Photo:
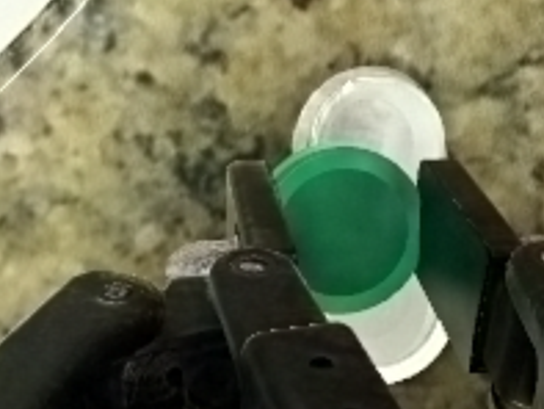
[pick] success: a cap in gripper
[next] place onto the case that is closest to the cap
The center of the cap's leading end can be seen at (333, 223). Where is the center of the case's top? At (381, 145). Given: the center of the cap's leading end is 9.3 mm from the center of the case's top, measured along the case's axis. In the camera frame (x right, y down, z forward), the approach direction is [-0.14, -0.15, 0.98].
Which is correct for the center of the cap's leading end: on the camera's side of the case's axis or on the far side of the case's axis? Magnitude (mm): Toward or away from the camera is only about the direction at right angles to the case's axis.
8 mm to the camera's side
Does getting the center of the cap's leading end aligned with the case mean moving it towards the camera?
No
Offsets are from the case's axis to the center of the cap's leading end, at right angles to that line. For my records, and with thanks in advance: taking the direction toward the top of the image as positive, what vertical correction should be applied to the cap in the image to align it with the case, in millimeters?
+17 mm
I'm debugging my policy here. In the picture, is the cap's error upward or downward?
Downward
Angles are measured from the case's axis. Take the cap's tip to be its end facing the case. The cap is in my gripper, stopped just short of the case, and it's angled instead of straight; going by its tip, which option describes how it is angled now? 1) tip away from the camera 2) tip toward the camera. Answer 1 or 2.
1
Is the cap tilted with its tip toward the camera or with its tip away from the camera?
It's tilted 5° with its tip away from the camera.
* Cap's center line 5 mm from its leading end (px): (338, 228)
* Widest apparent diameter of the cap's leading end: 165 px
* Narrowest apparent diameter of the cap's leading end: 157 px
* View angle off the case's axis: 20°
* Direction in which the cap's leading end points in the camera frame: [-0.04, -0.21, 0.98]
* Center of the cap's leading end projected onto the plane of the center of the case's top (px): (319, 216)
